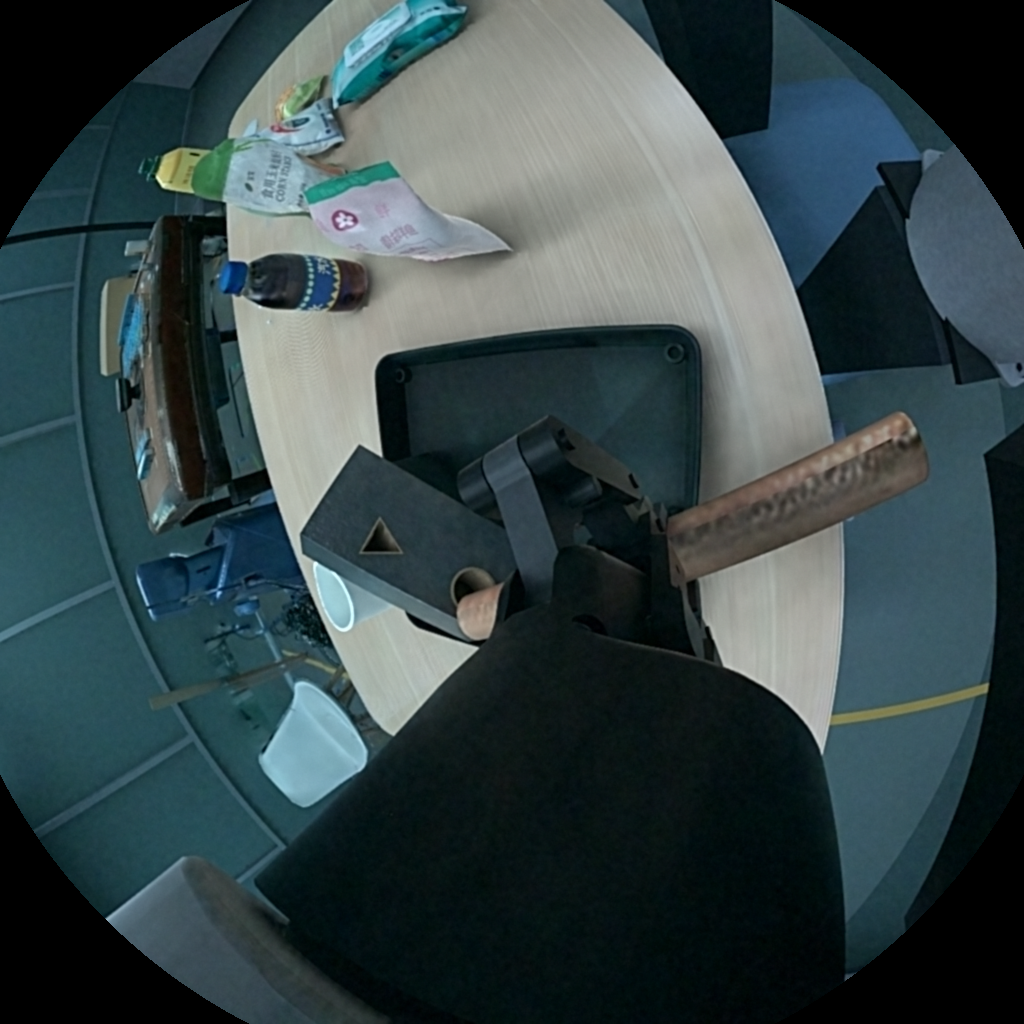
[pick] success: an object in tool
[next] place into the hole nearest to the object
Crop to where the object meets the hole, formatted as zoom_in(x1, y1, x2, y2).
zoom_in(390, 540, 560, 710)
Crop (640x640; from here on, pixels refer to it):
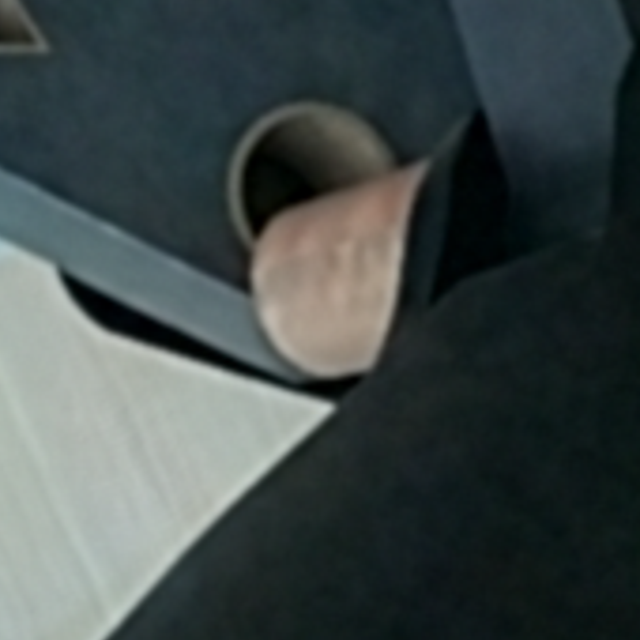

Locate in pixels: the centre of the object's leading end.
(316, 291)

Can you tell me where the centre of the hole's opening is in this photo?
(317, 194)

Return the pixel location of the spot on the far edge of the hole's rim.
(387, 167)

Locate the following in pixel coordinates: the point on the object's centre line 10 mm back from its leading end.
(358, 279)

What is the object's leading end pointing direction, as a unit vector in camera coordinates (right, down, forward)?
[-0.71, 0.37, 0.59]

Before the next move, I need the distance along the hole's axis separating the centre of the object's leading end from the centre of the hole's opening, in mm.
15 mm

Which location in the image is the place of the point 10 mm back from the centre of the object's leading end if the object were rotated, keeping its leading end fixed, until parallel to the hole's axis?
(340, 284)

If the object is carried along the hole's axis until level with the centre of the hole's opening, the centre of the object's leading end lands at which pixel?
(284, 301)

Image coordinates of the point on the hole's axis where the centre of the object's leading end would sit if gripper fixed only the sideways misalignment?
(351, 178)

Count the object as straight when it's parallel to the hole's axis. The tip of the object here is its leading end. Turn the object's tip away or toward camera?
away

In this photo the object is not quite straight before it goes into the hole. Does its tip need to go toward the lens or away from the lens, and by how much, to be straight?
Away from the lens, 20°

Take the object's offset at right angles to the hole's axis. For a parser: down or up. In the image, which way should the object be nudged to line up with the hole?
up

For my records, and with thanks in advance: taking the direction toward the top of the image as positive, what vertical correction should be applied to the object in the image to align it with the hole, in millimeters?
+15 mm

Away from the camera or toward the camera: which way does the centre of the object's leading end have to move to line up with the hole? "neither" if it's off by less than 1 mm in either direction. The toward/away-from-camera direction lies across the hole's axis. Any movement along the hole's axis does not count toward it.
Away
